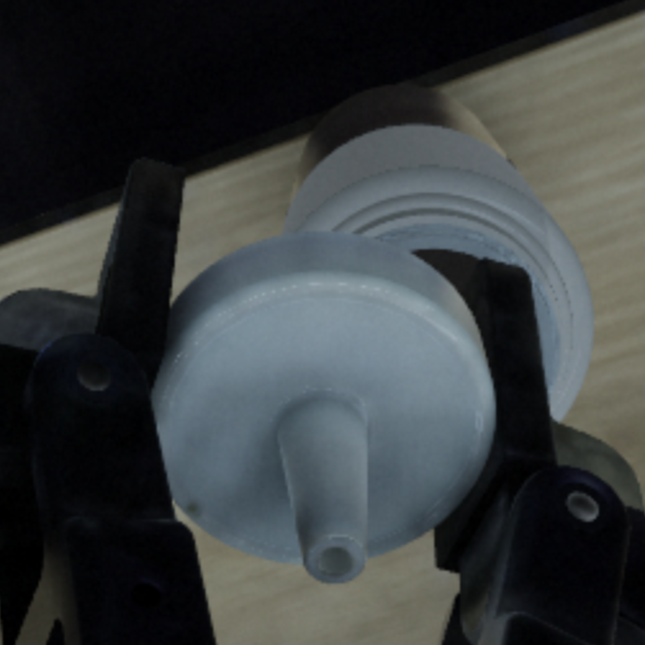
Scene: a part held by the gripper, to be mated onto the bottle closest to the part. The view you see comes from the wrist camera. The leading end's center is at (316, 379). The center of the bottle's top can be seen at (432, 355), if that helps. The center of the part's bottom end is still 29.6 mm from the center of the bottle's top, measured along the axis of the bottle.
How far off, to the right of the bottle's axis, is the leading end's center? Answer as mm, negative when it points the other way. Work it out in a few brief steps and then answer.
Leading end at (316, 379), bottle at (432, 355)
Gap along the axis ≈ 29.6 mm
Pushed straight on, it lands at (321, 319)
Its miss has a component of 111.4 px left
Scale that way ≈ 7.28 px/mm
Offset = 111.4 / 7.28 = 15.3 mm
Answer: -15.3

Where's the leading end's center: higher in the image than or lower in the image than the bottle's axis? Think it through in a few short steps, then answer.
Leading end at (316, 379), bottle at (432, 355)
Gap along the axis ≈ 29.6 mm
Pushed straight on, it lands at (321, 319)
Its miss has a component of 35.4 px toward the top of the picture
Scale that way ≈ 7.04 px/mm
Offset = 35.4 / 7.04 = 5.0 mm
Answer: higher

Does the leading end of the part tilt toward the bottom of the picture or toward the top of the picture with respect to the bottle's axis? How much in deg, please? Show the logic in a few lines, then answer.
Leading end at (316, 379)
30 mm back along its center line: (333, 538)
If it were straight, that would be at (309, 465)
The difference has a component of 77.2 px toward the bottom of the picture
At about 9.46 px/mm, that's 77.2 / 9.46 = 8.2 mm
Its rear end leans asin(8.2 / 30) = 16° that way, so its leading end points toward the top of the picture
Answer: up, 16 degrees

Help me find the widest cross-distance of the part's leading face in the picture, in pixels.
337 px

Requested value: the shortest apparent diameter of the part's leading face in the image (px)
284 px

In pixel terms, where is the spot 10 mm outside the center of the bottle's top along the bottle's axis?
(436, 376)

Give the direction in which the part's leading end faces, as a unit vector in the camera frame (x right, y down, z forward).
[-0.03, -0.45, 0.89]

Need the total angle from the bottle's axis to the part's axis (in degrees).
16 degrees
